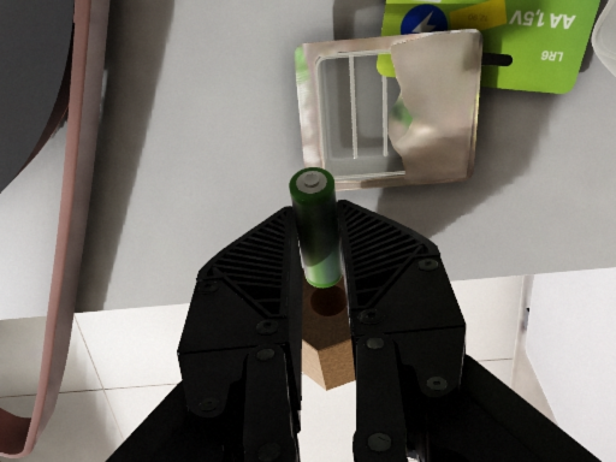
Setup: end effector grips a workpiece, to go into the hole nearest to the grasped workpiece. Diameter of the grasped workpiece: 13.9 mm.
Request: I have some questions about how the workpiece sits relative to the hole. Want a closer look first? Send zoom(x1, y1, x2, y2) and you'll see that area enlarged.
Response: zoom(240, 160, 490, 410)
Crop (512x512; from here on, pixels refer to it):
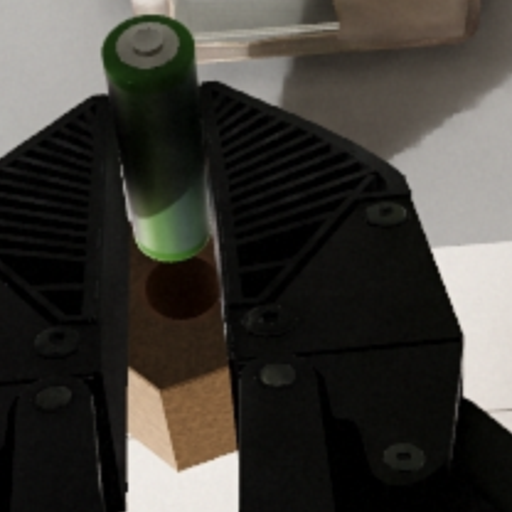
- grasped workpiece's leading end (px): [172, 232]
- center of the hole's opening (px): [182, 287]
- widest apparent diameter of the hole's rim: 76 px
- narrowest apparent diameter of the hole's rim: 63 px
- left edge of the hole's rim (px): [145, 293]
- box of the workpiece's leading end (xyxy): [134, 200, 211, 264]
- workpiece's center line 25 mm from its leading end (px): [161, 146]
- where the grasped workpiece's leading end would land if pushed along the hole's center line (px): [186, 309]
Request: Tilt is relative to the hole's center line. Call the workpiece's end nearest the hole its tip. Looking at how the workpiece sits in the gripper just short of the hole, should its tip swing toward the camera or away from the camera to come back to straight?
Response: Its tip should swing 2° toward the camera.
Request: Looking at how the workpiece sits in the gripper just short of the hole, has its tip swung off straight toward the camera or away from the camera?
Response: Its tip has swung 2° away from the camera.
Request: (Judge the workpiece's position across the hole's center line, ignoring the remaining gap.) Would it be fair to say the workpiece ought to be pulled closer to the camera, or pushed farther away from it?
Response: pushed
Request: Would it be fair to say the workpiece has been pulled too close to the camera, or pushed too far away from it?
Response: pulled
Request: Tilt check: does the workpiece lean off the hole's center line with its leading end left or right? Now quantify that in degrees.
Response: 1° left
